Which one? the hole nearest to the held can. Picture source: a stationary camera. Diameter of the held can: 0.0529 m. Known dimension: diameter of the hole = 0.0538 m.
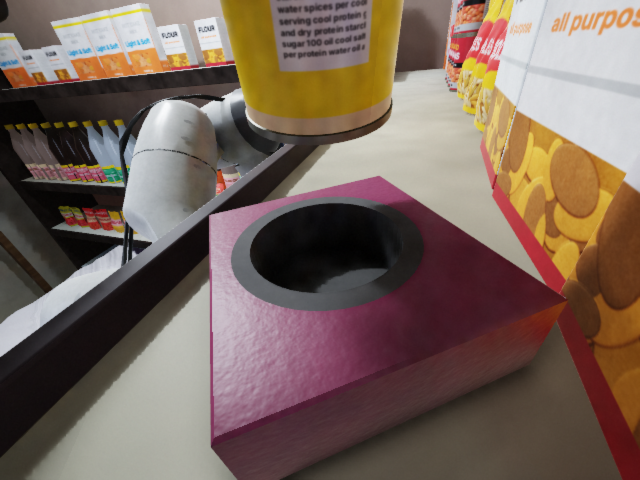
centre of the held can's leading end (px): (318, 109)
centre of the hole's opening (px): (325, 238)
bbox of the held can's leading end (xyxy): [247, 84, 391, 145]
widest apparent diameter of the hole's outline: 154 px
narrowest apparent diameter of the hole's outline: 88 px
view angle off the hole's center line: 55.7 degrees
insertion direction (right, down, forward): [0.09, 0.82, 0.57]
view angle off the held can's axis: 68.1 degrees
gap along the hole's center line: 37.4 mm
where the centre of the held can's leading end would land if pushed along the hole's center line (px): (326, 200)

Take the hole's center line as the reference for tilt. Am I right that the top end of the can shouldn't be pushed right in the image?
Yes

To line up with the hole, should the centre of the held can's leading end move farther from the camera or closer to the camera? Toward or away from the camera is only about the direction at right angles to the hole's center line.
closer

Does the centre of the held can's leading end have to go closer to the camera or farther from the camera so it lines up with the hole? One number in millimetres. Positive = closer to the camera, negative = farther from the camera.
30.2

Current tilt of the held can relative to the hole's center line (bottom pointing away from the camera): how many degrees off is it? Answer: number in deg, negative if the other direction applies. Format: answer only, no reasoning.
12.8

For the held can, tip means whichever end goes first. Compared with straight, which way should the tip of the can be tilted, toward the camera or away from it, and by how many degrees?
Toward the camera, 12.8°

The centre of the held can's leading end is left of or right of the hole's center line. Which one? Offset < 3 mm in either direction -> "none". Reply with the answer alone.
none

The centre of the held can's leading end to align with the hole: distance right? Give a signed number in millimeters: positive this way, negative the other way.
-2.1
